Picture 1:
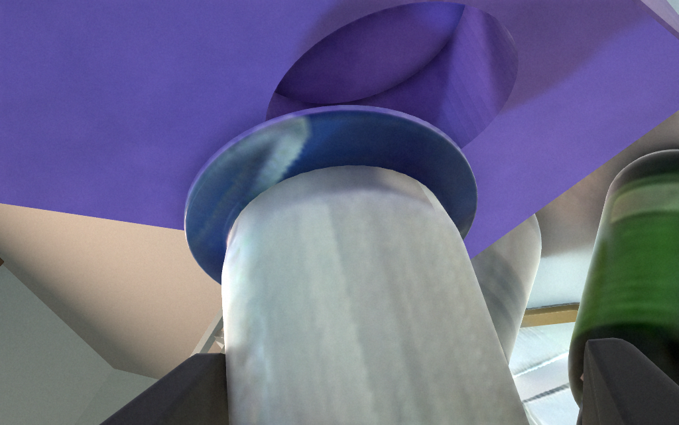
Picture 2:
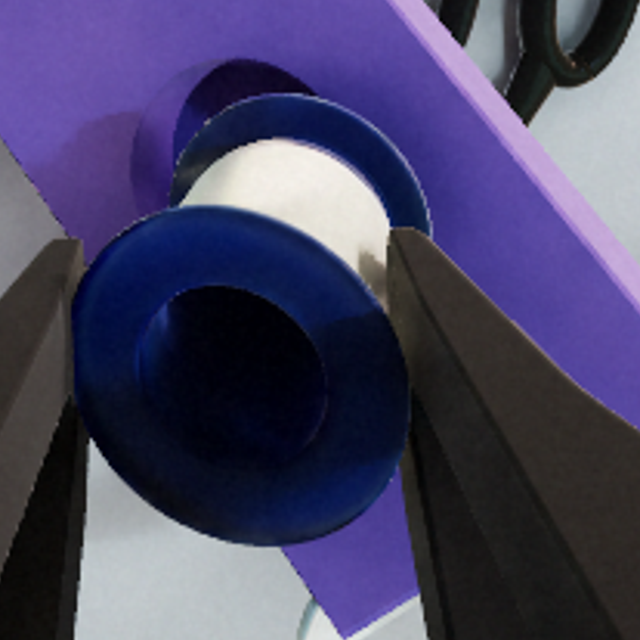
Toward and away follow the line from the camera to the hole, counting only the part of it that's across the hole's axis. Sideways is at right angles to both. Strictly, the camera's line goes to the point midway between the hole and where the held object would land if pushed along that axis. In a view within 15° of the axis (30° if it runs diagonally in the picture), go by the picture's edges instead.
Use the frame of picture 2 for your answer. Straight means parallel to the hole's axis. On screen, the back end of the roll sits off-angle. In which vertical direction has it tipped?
Down

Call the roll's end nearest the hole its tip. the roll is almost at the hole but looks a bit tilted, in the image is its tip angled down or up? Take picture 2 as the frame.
its tip is angled up.

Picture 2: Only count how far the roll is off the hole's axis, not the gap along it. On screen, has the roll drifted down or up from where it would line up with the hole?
Down

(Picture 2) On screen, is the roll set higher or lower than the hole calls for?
lower

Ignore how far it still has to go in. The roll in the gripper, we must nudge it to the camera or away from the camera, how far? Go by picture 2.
Away from the camera, 8.2 mm.

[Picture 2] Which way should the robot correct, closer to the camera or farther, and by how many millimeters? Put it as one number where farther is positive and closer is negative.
+8.2 mm

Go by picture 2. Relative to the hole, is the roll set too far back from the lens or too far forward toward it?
Too far forward toward the lens, 8.2 mm.
